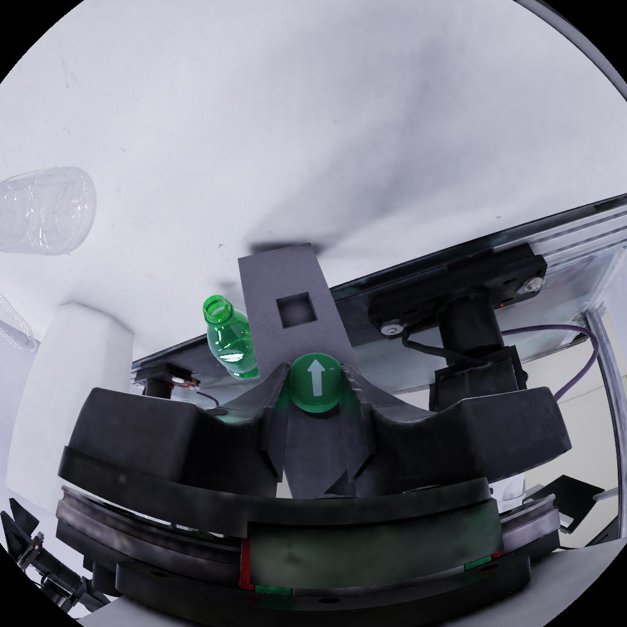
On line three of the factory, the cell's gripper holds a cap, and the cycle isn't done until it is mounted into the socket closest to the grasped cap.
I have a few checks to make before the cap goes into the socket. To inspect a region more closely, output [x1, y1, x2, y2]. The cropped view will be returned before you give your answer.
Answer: [270, 340, 380, 450]
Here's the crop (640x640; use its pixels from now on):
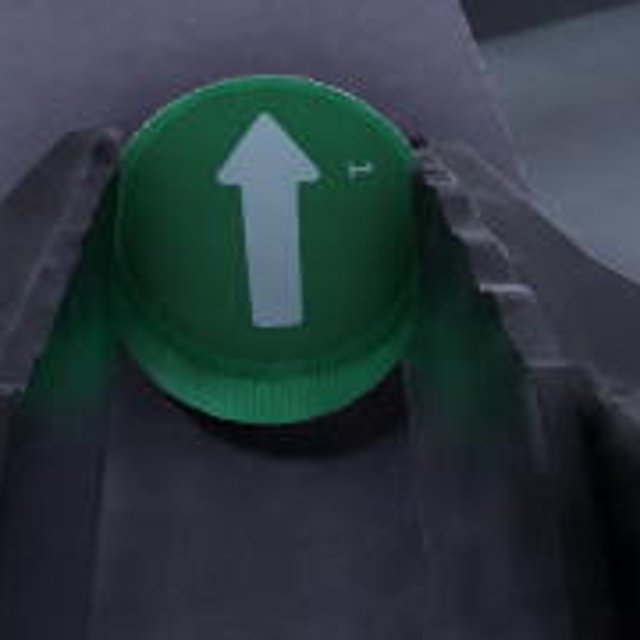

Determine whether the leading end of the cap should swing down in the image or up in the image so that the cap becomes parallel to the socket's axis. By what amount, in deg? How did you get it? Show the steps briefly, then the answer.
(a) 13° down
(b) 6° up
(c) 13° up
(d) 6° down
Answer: Leading end at x=266, y=271
10 mm back along its center line: x=270, y=230
If it were straight, that would be at x=269, y=243
The difference has a component of 12.4 px up in the image
At about 10.98 px/mm, that's 12.4 / 10.98 = 1.1 mm
Its back end leans asin(1.1 / 10) = 6° that way, so its leading end points down in the image
=> b

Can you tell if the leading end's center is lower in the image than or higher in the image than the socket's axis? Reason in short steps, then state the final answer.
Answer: Leading end at x=266, y=271, socket at x=300, y=298
Gap along the axis ≈ 16.3 mm
Pushed straight in, it lands at x=263, y=309
Its miss has a component of 11.7 px down in the image
Scale that way ≈ 9.35 px/mm
Offset = 11.7 / 9.35 = 1.3 mm
=> lower

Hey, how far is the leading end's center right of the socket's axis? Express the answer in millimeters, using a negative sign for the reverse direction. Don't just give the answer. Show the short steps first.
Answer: Leading end at x=266, y=271, socket at x=300, y=298
Gap along the axis ≈ 16.3 mm
Pushed straight in, it lands at x=263, y=309
Its miss has a component of 37.0 px left
Scale that way ≈ 9.73 px/mm
Offset = 37.0 / 9.73 = 3.8 mm
=> -3.8

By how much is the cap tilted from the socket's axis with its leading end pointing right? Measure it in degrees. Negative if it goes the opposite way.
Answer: -1

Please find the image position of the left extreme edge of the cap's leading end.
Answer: x=105, y=269

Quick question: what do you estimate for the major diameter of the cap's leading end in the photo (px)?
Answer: 321 px

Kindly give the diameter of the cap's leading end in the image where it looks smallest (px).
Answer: 295 px

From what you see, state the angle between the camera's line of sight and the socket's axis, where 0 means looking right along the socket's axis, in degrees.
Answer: 13°

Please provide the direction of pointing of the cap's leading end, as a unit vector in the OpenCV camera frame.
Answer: [-0.02, 0.59, 0.81]

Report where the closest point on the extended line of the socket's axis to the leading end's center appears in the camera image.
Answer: x=307, y=258

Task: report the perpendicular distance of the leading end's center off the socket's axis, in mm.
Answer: 4.0 mm
